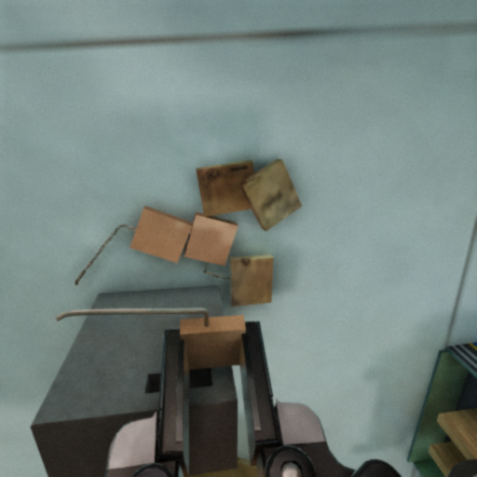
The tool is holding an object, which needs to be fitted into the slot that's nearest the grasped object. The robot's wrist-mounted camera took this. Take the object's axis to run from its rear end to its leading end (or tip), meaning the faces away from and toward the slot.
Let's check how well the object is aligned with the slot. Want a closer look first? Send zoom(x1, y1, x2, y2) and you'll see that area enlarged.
zoom(90, 210, 340, 460)
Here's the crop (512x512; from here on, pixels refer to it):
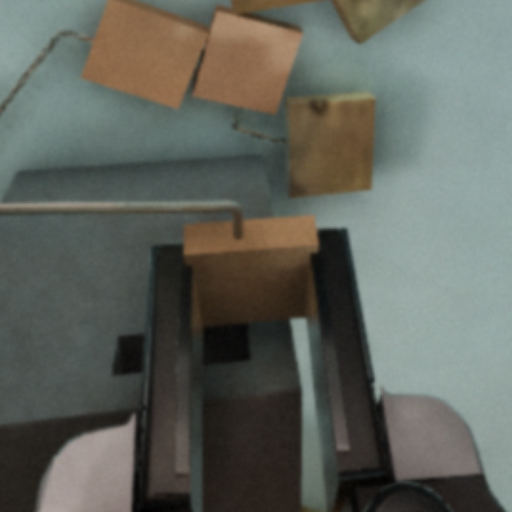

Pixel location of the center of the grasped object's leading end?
(253, 307)

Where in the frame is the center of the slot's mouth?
(183, 347)

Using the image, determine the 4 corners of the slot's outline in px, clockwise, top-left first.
(117, 336), (248, 322), (251, 360), (111, 376)

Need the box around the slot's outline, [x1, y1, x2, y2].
[111, 322, 251, 376]

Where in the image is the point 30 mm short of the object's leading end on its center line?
(250, 214)

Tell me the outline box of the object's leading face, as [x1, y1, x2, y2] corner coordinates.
[195, 289, 311, 327]

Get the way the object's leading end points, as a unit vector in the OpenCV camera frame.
[-0.04, 0.74, 0.67]

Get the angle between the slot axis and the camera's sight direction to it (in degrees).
44°

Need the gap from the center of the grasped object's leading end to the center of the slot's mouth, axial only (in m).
0.0065 m

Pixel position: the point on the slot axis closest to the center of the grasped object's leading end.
(180, 321)

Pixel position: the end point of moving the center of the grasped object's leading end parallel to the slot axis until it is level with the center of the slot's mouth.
(254, 334)

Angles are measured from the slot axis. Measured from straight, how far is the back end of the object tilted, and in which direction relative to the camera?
20°, toward the camera

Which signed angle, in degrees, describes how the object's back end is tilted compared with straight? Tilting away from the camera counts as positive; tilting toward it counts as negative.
-20°

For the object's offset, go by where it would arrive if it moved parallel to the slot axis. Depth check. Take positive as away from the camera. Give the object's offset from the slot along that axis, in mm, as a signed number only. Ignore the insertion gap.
+1.1

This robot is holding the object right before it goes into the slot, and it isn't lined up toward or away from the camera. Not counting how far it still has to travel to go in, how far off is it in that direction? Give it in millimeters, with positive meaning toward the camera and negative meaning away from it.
-1.1 mm

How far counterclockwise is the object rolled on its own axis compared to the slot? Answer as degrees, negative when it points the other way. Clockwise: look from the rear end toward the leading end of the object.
-2

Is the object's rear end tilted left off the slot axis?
Yes

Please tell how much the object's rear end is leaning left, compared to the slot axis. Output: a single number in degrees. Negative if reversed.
2
